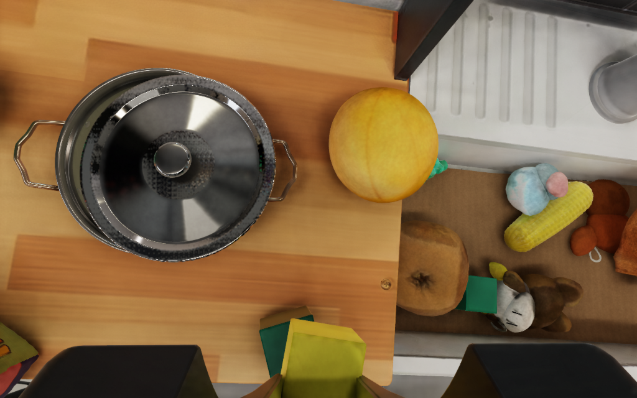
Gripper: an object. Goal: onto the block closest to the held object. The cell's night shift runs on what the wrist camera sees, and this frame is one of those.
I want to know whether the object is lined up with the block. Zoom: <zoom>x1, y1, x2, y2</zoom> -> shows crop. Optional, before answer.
<zoom>250, 238, 410, 398</zoom>
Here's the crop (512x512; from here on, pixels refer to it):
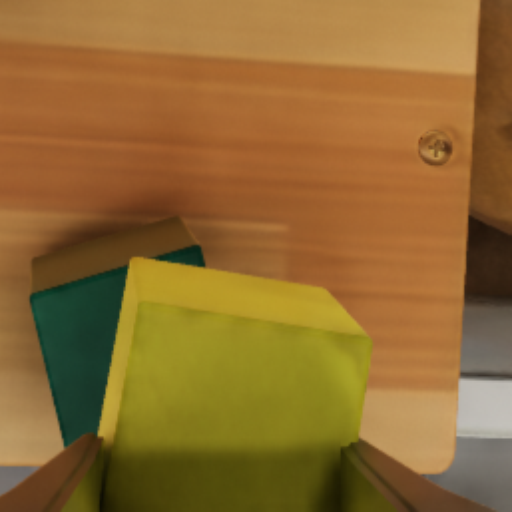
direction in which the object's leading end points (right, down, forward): [-0.11, 0.13, 0.99]
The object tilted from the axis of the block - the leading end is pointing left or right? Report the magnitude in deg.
2° right
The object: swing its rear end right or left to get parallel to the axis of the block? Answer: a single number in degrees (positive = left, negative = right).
-2
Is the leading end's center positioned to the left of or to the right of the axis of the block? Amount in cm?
1.0 cm right
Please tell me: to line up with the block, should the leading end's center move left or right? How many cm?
1.0 cm left
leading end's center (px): (211, 375)
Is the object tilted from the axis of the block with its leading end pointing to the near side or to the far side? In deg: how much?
2° to the far side
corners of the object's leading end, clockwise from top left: (130, 254), (327, 287), (294, 497), (91, 467)
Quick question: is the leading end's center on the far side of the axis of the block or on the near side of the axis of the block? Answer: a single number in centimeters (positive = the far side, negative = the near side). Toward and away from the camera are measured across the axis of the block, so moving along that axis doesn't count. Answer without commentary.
0.0
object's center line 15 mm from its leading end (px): (223, 409)
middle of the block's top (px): (136, 358)
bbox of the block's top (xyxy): [27, 243, 244, 476]
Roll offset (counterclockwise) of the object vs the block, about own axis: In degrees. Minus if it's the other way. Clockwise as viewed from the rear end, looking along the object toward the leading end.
-24
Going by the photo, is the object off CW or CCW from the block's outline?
It's off 24° CW.
